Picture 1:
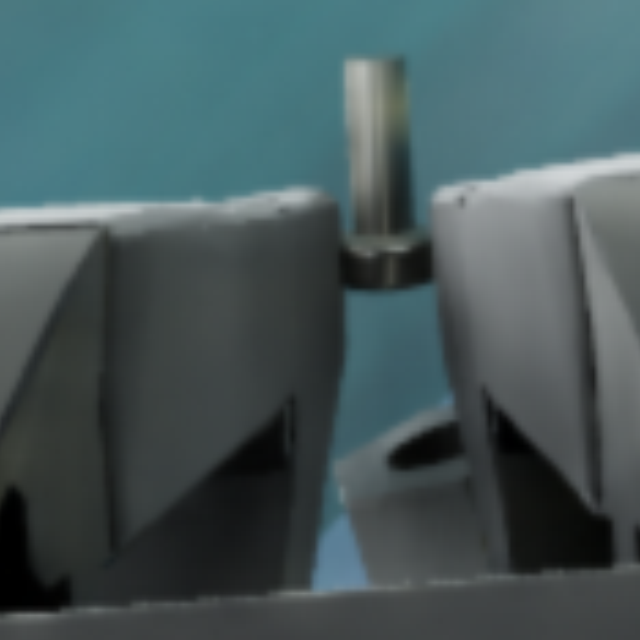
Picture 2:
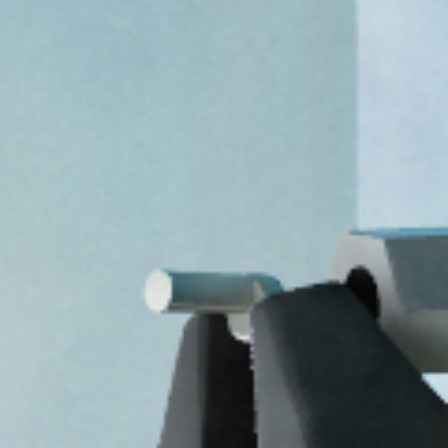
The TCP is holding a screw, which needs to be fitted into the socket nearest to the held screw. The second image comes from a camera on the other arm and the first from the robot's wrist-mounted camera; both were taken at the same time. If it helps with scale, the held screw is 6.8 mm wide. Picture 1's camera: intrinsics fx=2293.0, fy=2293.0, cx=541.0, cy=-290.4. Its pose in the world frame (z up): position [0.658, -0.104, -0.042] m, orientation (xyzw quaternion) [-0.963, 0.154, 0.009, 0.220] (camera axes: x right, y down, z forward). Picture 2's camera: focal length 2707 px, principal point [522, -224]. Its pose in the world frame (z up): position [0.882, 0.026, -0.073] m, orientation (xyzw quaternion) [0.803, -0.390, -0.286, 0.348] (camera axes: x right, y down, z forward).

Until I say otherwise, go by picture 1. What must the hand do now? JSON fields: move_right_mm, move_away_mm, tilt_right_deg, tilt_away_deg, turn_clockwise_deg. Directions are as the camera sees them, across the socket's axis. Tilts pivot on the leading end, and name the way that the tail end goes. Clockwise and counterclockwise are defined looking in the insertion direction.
{"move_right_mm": 0.2, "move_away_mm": -0.1, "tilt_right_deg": -14, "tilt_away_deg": 1, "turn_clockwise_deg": 0}
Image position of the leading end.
[388, 280]
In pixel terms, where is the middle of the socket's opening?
[443, 442]
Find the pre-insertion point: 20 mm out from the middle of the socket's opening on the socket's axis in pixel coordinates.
[348, 144]
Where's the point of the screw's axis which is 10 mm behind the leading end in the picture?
[380, 124]
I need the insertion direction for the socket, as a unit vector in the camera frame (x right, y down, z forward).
[0.30, 0.95, 0.02]
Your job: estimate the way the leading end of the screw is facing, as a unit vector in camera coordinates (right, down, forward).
[0.05, 1.00, 0.00]
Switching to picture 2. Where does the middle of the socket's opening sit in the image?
[360, 303]
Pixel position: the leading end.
[267, 308]
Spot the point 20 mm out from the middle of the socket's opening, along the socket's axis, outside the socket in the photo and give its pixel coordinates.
[187, 313]
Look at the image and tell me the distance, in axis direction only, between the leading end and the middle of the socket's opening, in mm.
10.9 mm
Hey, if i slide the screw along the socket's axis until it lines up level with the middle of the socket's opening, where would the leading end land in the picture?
[359, 302]
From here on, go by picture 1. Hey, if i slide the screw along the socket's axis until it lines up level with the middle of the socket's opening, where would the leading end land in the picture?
[440, 442]
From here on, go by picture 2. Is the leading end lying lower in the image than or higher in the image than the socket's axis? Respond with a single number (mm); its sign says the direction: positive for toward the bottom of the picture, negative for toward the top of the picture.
-0.1
